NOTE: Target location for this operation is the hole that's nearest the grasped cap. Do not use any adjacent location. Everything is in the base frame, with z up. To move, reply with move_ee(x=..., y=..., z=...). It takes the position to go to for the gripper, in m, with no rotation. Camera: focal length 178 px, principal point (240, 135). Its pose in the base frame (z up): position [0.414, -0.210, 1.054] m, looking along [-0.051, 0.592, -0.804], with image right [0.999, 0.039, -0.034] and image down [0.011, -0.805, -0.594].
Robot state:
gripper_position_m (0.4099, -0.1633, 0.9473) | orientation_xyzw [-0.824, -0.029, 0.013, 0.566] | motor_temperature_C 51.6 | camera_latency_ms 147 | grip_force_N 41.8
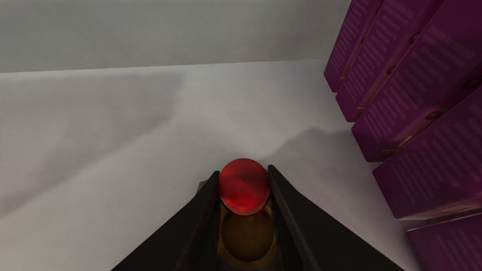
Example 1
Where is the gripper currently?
(0.4099, -0.1633, 0.9473)
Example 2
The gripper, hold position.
move_ee(x=0.4099, y=-0.1633, z=0.9473)
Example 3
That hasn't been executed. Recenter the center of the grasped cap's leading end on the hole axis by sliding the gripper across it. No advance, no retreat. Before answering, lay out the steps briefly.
Now at (0.4099, -0.1633, 0.9473)
Move by (0.0020, -0.0200, 0.0000)
x: 0.4099 + 0.0020 = 0.4119
y: -0.1633 - 0.0200 = -0.1833
z: 0.9473 + 0.0000 = 0.9473
=> move_ee(x=0.4119, y=-0.1833, z=0.9473)
